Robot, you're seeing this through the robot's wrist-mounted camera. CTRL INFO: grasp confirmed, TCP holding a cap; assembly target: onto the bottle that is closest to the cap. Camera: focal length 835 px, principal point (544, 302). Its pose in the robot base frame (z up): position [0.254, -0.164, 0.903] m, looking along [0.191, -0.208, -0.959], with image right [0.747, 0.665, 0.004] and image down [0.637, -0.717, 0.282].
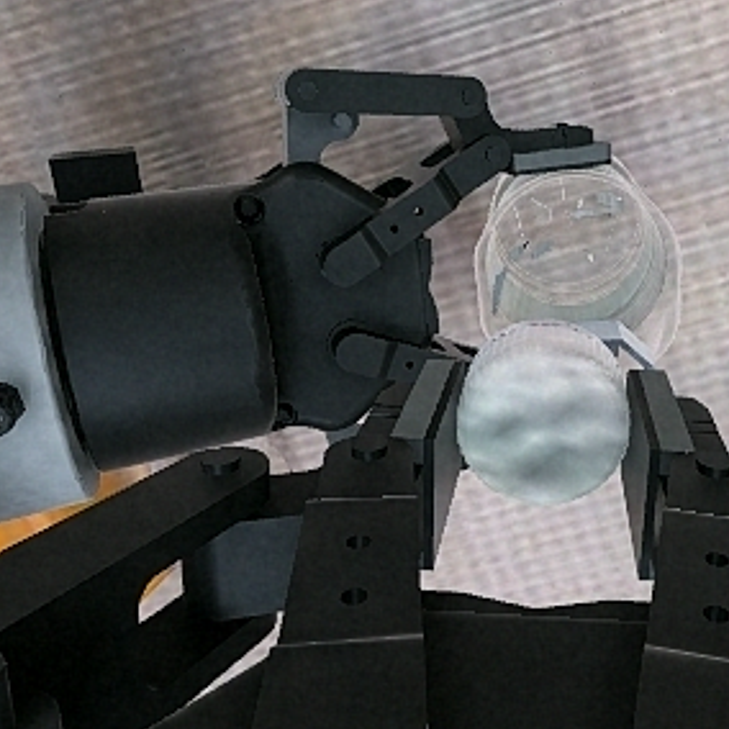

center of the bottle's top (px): (598, 396)
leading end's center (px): (544, 393)
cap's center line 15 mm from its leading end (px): (543, 426)
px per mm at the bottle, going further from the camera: 4.5
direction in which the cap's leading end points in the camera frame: [0.02, -0.29, 0.96]
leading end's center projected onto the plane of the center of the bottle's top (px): (544, 383)
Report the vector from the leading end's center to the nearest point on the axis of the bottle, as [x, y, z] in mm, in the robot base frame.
[10.3, 5.2, 0.0]
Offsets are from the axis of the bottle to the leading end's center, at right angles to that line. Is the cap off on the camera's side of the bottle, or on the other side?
the camera's side
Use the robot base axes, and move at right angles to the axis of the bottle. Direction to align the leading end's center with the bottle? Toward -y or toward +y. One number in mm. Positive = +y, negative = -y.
5.2
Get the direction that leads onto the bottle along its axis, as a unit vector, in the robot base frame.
[0.00, 0.00, -1.00]
